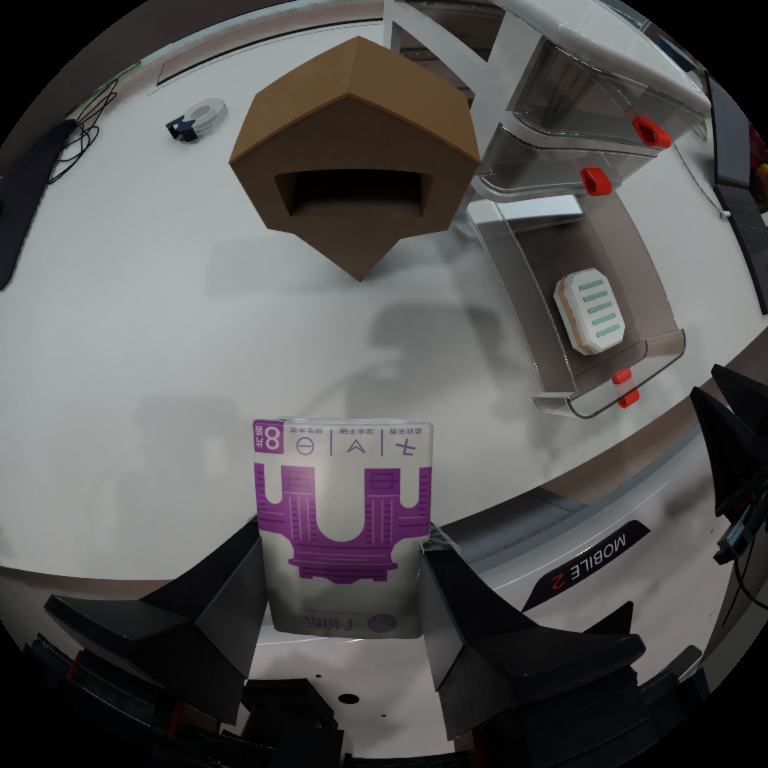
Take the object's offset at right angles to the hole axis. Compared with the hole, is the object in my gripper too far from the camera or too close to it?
It's too far from the camera.
